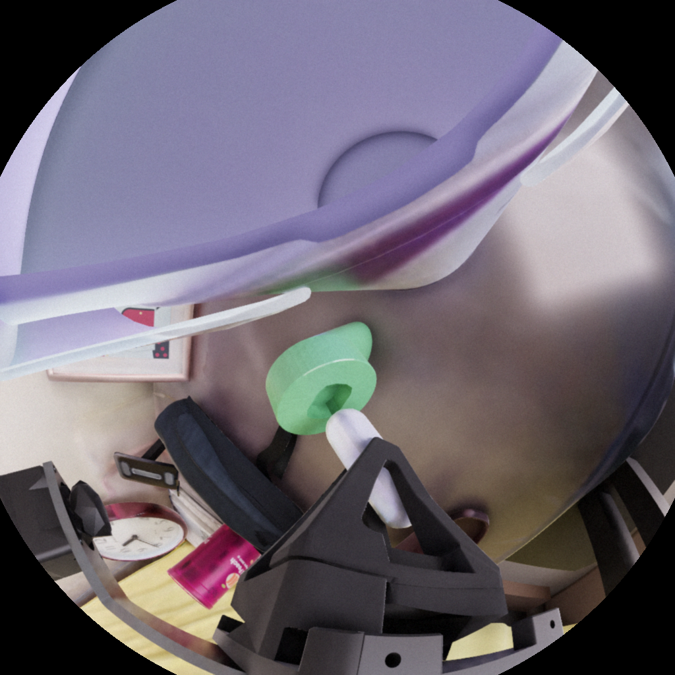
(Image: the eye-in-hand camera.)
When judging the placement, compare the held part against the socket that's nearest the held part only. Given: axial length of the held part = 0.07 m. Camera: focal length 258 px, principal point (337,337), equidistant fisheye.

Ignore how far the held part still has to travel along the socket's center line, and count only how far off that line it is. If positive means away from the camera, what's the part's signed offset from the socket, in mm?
+2.3 mm

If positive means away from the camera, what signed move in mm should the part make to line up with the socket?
-2.3 mm

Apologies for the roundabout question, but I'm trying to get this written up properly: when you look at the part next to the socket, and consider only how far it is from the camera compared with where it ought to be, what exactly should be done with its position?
Move it closer to the camera

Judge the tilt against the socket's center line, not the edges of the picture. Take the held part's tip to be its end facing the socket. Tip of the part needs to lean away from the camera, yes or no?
Yes

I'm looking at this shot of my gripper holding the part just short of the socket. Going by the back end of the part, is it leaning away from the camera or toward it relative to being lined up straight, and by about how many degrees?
Away from the camera, 4.0°

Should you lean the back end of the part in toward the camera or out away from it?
toward

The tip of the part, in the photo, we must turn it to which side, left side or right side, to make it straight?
right

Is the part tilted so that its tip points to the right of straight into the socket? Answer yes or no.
no

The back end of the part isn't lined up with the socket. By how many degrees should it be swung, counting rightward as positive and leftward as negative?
-3.6°
